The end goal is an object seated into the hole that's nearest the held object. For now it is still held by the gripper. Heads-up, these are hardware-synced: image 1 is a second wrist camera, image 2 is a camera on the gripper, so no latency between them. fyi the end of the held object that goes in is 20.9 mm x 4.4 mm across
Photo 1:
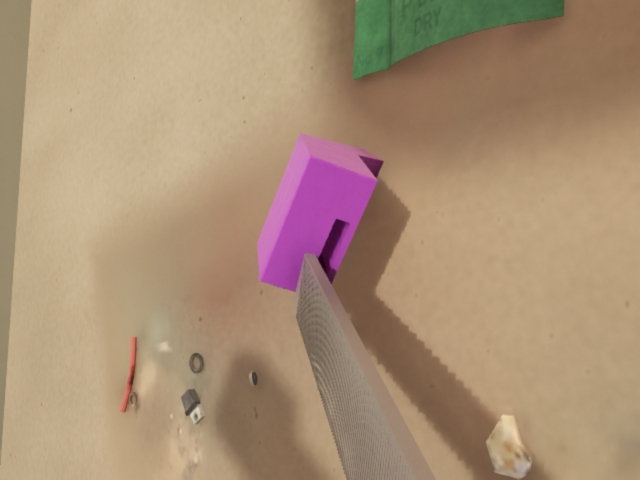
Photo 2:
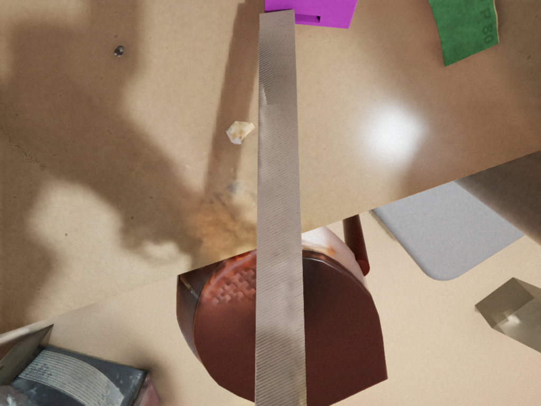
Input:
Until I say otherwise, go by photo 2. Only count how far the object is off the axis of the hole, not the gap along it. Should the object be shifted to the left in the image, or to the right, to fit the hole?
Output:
It should be shifted to the right.
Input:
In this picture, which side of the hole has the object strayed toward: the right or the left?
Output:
It has strayed toward the left.
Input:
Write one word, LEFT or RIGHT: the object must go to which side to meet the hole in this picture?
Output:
RIGHT
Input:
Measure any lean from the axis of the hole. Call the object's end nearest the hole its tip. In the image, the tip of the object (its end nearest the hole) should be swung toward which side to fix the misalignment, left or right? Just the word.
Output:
right
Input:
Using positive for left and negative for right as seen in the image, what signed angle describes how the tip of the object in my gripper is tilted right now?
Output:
5°
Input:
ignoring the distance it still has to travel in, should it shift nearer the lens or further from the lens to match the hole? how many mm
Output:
further from the lens, 6 mm
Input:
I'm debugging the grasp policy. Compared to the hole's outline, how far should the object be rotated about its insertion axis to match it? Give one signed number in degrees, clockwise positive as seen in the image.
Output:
7°
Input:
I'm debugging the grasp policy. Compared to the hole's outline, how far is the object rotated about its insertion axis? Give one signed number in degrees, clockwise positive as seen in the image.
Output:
-7°
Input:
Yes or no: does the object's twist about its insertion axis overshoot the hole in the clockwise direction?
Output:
No
